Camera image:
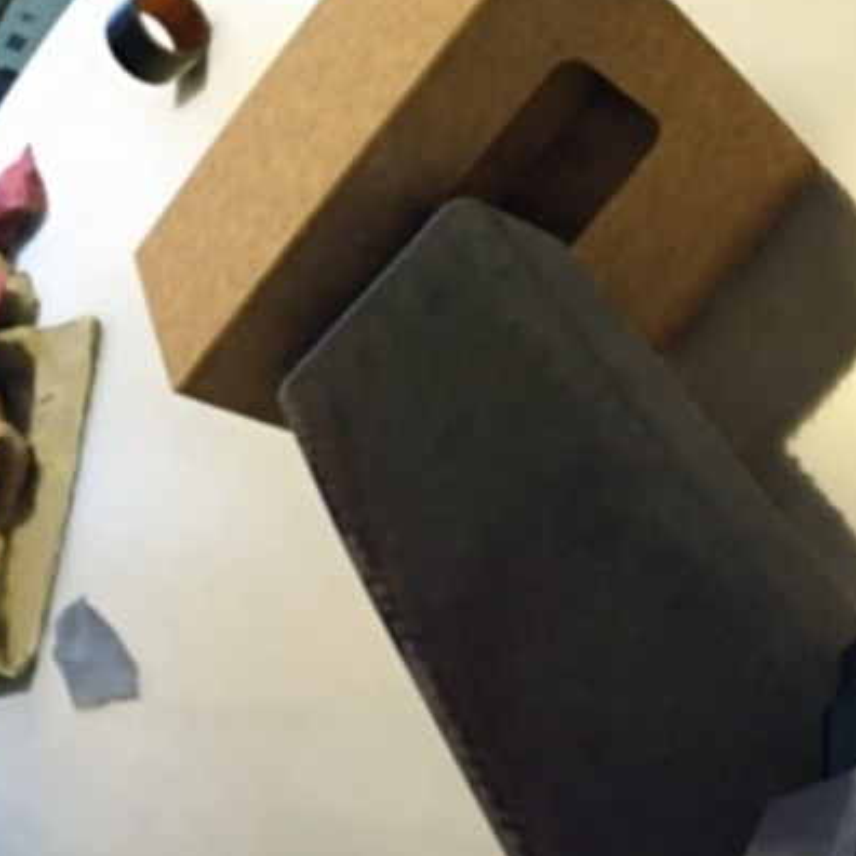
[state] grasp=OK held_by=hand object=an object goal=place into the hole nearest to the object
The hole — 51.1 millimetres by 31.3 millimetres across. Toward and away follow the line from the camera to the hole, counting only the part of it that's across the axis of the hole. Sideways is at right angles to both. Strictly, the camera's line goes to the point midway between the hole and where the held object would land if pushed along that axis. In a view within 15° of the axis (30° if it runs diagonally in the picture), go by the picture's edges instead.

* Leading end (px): [412, 311]
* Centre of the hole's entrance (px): [529, 202]
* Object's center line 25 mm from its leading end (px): [479, 422]
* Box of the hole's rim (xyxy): [375, 43, 669, 337]
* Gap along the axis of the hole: 4.4 mm
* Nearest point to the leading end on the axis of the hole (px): [541, 216]
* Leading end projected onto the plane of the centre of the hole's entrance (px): [402, 295]
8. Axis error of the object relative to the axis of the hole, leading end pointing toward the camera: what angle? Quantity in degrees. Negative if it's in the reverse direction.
+7
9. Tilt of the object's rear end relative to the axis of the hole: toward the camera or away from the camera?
Away
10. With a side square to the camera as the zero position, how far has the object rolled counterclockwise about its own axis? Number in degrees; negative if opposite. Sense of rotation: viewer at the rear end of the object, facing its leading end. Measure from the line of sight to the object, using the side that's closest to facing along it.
+27
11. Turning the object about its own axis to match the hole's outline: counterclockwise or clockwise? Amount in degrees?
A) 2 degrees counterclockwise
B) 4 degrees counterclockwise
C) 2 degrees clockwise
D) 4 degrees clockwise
C
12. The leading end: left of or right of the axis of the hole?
Left
